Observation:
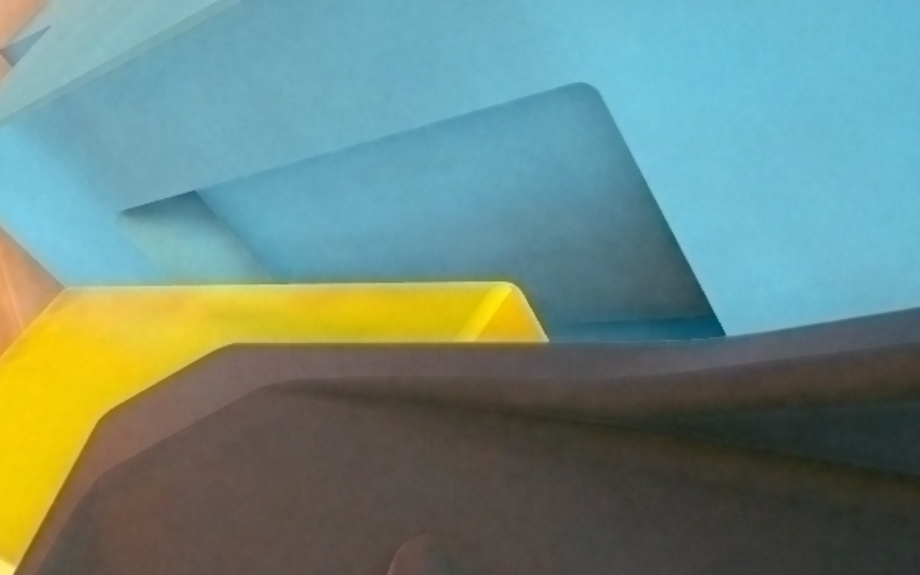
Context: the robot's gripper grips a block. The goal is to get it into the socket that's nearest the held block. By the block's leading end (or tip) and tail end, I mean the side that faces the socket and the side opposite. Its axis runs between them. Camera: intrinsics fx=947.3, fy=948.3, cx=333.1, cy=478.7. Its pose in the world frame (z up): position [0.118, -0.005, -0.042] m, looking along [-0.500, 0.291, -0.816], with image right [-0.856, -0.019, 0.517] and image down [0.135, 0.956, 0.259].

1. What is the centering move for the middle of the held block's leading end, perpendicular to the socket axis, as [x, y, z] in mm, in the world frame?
[0.2, 0.0, -0.8]
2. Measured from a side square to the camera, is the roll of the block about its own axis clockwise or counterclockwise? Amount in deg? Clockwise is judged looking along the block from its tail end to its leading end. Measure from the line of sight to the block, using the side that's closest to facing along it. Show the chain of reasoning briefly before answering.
Across its leading end, its midline runs from (226,277) to (400,499)
Square to the camera, that would run from (192,299) to (448,497)
So it's rolled about 33° clockwise
Answer: Clockwise, 33°
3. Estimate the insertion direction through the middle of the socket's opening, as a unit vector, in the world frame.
[-0.70, -0.68, -0.22]
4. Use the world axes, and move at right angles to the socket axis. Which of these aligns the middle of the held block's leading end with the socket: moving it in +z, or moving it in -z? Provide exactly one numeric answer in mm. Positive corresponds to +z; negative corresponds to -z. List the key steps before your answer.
Move right ≈ -0.6 mm, along [-0.68, 0.52, 0.53]
Move away from the camera ≈ 0.6 mm, along [-0.24, 0.52, -0.82]
z: -0.6 × 0.53 + 0.6 × -0.82 = -0.8 mm
Answer: -0.8
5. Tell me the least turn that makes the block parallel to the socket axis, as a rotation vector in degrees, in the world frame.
[1, -3, 3]
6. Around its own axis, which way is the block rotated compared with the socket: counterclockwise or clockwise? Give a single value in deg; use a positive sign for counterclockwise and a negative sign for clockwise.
-2
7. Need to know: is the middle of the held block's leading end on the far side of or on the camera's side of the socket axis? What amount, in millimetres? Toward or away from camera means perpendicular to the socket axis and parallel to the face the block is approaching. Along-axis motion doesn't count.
Camera's side, 0.6 mm
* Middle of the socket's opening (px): (380,295)
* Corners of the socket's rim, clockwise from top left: (106,214), (591,77), (765,409), (282,397)
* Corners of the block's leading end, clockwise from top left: (67,281), (519,270), (681,565), (229,459)
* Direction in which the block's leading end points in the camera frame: [0.56, -0.76, 0.33]
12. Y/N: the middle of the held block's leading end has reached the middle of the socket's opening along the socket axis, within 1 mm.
No
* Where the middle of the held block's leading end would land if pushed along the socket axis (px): (387,296)
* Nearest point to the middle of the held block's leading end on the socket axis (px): (315,398)
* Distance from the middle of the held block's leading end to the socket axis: 0.8 mm
